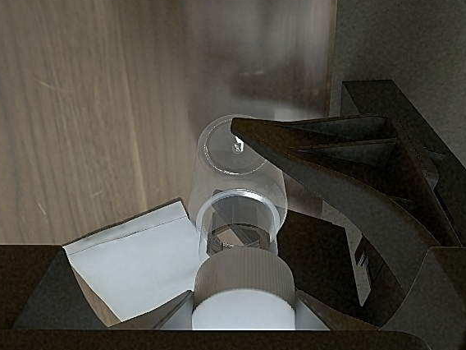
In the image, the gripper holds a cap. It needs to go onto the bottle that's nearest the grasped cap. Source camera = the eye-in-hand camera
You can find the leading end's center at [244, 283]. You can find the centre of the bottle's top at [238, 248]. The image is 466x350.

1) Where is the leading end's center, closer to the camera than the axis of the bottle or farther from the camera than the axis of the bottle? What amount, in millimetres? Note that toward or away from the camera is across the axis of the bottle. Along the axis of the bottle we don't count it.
2.0 mm farther

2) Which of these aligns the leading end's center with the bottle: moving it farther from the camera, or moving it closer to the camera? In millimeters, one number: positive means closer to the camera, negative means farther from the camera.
2.0

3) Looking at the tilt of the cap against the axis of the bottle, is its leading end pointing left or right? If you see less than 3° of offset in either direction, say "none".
none

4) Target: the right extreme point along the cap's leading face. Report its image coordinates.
[293, 283]

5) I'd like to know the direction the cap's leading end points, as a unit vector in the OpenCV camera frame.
[-0.01, -0.43, 0.90]

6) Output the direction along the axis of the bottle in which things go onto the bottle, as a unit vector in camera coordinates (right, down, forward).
[-0.03, -0.43, 0.90]

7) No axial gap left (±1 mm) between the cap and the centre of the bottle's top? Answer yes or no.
no

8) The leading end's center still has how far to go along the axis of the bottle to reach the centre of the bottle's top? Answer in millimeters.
15.2 mm

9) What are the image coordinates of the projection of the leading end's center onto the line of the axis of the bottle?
[238, 279]

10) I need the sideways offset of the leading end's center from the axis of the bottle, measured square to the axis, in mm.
3.1

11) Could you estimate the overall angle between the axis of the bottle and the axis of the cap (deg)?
1
